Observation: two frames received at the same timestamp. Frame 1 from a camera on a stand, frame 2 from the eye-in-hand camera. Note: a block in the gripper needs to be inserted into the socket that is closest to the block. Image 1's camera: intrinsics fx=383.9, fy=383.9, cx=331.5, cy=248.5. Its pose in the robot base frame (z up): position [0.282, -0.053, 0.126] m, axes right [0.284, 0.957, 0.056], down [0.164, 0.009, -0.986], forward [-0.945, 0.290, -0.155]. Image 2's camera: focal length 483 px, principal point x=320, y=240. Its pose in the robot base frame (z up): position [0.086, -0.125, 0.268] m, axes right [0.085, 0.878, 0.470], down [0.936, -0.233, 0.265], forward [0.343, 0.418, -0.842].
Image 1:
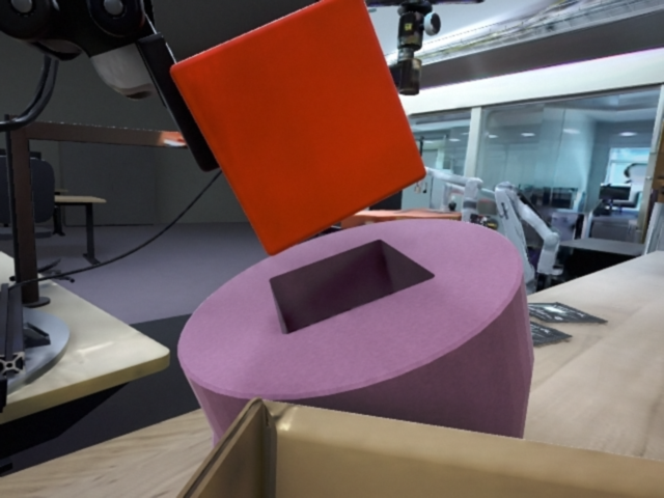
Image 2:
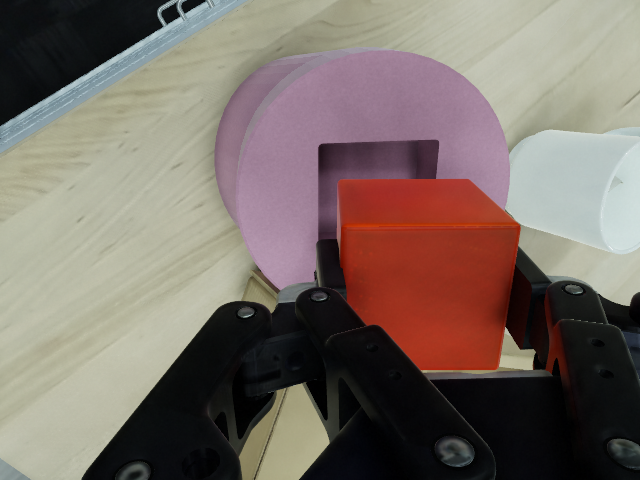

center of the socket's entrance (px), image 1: x=340, y=277
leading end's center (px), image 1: x=331, y=206
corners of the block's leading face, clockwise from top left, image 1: x=260, y=227, x=372, y=171, x=430, y=177, x=270, y=259
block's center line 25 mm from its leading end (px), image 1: x=299, y=137
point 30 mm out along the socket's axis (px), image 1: x=318, y=203
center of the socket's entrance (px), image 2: x=376, y=199
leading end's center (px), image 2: x=400, y=239
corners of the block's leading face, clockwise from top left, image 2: x=336, y=178, x=471, y=177, x=458, y=295, x=336, y=295
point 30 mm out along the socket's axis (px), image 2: x=394, y=224
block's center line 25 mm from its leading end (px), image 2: x=409, y=265
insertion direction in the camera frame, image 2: [-0.13, -0.40, 0.91]
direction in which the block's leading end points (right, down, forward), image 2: [0.02, -0.37, 0.93]
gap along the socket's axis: 29.2 mm
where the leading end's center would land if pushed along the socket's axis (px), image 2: x=382, y=213
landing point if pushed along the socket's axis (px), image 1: x=353, y=281
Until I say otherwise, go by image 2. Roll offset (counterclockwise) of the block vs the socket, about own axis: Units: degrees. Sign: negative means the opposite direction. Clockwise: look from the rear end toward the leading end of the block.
0
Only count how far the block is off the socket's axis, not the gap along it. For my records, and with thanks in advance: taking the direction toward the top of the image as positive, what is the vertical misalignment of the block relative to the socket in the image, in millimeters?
-6.9 mm
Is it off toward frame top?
No
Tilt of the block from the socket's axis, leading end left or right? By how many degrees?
8 degrees right
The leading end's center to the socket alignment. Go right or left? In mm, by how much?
3.0 mm left
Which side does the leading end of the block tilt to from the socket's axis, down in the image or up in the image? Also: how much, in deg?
2 degrees down
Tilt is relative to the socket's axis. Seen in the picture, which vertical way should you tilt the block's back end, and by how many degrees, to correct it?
Down, 2°
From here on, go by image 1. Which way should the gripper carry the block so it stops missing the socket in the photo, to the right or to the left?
It should carry it to the left.
